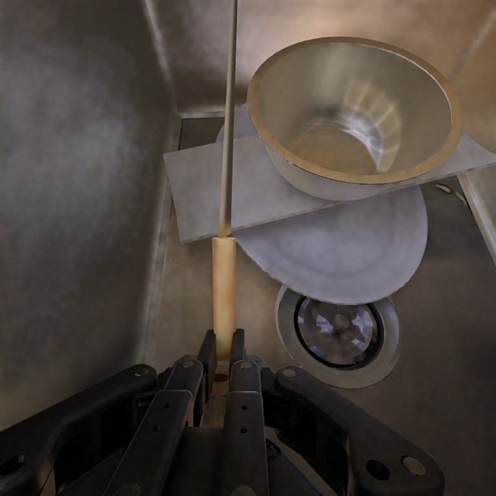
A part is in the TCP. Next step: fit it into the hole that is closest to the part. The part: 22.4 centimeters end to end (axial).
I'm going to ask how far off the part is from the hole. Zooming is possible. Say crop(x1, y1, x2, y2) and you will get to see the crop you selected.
crop(170, 280, 310, 420)
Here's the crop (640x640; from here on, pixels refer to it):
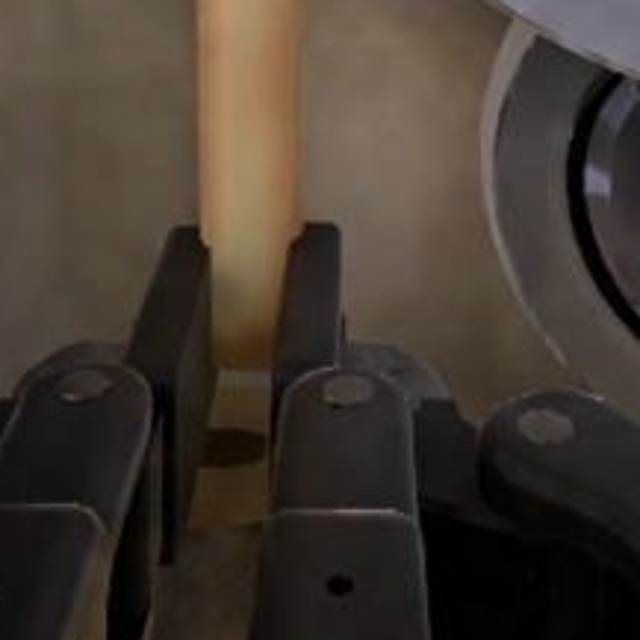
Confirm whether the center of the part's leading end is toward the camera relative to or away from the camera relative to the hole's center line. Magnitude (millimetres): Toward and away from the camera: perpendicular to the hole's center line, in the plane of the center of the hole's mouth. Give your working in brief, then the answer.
Leading end at (252, 350), hole at (210, 447)
Gap along the axis ≈ 10.8 mm
Pushed straight in, it lands at (252, 436)
Its miss has a component of 8.6 px away from the camera
Scale that way ≈ 3.13 px/mm
Offset = 8.6 / 3.13 = 2.7 mm
So: Away, 2.7 mm
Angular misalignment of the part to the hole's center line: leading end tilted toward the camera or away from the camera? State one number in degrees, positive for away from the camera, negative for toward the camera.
14
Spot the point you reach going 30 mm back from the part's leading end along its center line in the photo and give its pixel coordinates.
(256, 128)
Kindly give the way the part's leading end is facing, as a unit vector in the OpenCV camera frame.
[-0.03, 0.99, 0.15]
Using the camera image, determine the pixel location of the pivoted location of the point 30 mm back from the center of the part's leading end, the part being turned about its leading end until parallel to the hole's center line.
(254, 114)
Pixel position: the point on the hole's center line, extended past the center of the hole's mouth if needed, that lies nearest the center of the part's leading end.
(211, 358)
